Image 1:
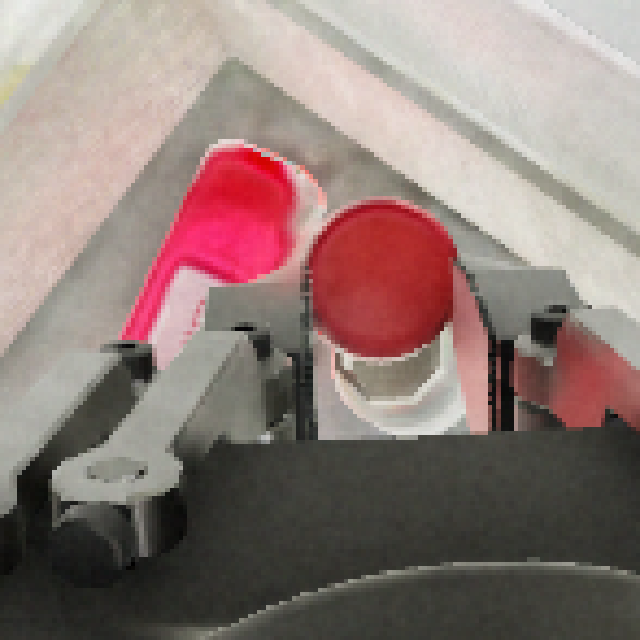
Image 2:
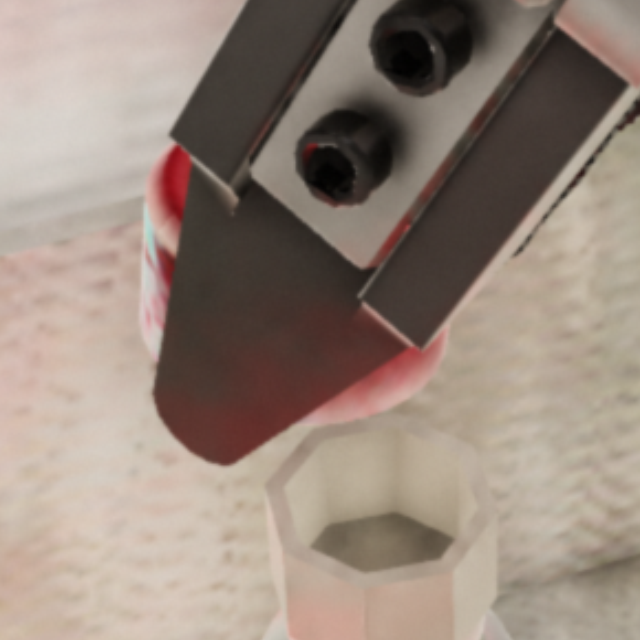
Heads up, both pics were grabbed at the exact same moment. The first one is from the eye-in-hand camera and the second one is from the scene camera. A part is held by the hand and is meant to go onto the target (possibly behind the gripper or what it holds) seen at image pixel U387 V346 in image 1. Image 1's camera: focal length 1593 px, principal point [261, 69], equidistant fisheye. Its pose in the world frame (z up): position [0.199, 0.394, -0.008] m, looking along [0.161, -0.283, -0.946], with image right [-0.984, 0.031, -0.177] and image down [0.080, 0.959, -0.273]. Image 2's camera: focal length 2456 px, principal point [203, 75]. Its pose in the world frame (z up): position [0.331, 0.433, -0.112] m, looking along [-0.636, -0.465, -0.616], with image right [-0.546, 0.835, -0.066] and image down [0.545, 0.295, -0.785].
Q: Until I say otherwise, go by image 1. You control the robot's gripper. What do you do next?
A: Swing the part's back end 8° left and 3° toward the top of the picture, pivoting on its leading end. Shift the part 7.4 mm toward the bottom of the picture. Then push it straight on.
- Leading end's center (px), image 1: [378, 285]
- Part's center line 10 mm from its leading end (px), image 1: [380, 279]
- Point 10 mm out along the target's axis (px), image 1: [380, 339]
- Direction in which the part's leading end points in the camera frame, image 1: [0.04, 0.22, 0.97]
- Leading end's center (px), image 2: [293, 326]
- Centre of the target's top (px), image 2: [381, 497]
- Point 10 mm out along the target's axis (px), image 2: [378, 405]
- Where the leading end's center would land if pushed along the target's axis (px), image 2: [300, 457]
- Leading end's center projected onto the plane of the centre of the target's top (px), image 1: [388, 298]
